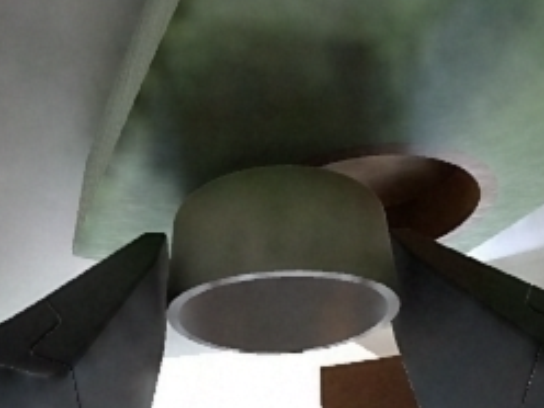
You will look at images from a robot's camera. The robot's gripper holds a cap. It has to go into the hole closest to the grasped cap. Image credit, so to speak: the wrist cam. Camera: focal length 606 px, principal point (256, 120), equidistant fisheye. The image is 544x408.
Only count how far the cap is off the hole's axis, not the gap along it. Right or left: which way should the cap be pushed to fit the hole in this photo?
It should be pushed to the right.
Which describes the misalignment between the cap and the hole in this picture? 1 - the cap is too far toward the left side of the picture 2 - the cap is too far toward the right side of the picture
1
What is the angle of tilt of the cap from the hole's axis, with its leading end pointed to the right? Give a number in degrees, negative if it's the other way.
-1
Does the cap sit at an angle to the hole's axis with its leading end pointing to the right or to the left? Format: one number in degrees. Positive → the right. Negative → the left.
-1
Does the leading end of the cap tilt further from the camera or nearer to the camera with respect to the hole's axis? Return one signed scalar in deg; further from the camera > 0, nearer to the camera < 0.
3
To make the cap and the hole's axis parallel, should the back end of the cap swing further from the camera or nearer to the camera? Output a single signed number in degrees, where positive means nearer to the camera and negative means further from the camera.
-3
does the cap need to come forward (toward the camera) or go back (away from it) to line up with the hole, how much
back, 3.3 mm
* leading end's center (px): (279, 219)
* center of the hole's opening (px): (372, 215)
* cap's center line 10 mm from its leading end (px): (281, 269)
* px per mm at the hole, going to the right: 5.4
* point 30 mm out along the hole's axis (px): (386, 375)
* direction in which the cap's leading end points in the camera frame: [-0.01, -0.78, 0.63]
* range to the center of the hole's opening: 11.3 cm
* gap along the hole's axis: 1.1 mm
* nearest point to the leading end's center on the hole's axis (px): (372, 220)
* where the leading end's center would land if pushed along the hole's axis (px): (279, 214)
